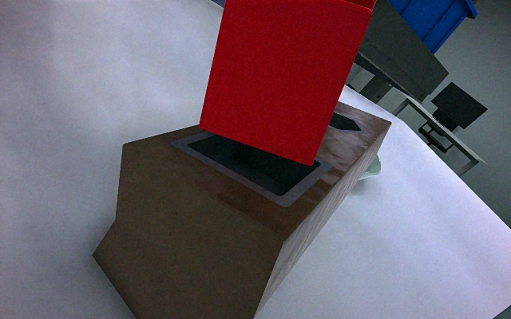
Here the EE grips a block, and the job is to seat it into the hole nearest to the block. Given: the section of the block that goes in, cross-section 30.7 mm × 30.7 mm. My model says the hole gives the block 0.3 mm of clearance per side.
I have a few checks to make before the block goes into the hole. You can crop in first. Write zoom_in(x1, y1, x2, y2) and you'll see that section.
zoom_in(90, 0, 400, 310)
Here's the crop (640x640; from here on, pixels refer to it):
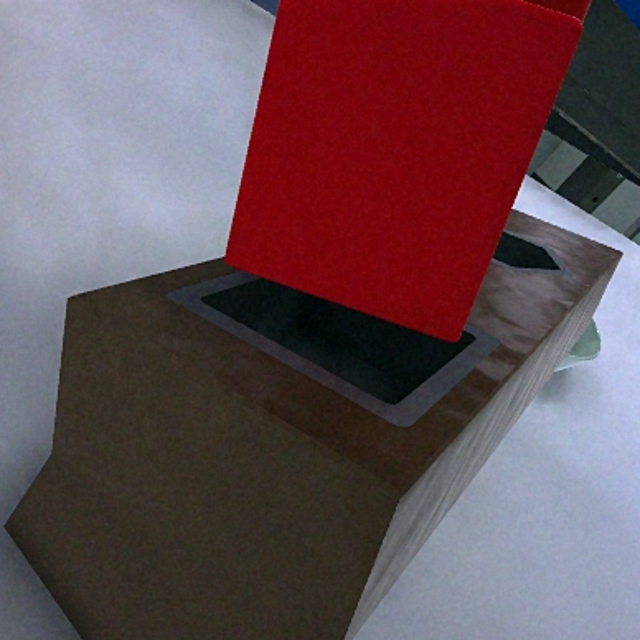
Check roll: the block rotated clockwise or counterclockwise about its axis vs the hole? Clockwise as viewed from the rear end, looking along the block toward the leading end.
counterclockwise
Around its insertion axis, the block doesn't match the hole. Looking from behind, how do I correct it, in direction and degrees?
Clockwise by 18.6°
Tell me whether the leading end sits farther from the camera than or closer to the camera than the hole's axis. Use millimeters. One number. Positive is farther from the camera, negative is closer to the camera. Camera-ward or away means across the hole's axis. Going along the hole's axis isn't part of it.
0
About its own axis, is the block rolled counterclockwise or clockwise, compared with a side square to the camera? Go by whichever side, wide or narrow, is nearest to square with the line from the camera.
clockwise
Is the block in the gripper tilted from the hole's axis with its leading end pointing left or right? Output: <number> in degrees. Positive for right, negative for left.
-0.3
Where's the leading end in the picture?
x=359, y=267
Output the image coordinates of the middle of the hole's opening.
x=348, y=319
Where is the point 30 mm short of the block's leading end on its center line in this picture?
x=428, y=48
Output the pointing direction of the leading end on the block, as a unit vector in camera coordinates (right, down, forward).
[-0.27, 0.87, 0.42]
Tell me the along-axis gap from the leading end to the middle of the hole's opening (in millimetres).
8 mm
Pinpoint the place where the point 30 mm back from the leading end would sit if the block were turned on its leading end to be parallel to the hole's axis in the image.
x=426, y=47
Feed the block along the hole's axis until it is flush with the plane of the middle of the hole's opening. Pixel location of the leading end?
x=344, y=318
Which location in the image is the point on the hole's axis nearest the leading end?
x=363, y=269
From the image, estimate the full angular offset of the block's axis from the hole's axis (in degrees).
0.3°
